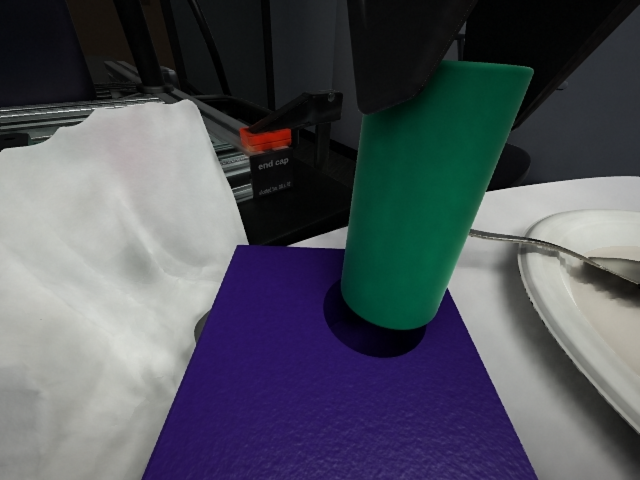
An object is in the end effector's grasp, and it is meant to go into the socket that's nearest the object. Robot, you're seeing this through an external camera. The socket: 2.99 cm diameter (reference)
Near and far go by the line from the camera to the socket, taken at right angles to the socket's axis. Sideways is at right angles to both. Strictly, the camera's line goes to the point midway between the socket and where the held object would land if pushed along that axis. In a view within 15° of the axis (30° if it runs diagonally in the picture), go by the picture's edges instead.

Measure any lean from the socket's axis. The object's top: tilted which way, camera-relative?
Away from the camera.

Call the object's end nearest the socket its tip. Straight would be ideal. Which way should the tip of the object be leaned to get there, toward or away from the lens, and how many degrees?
Away from the lens, 5.6°

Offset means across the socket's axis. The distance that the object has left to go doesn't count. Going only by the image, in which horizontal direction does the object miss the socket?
Rightward

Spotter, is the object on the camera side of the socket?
No

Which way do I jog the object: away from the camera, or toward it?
toward

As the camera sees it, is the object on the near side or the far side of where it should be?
the far side
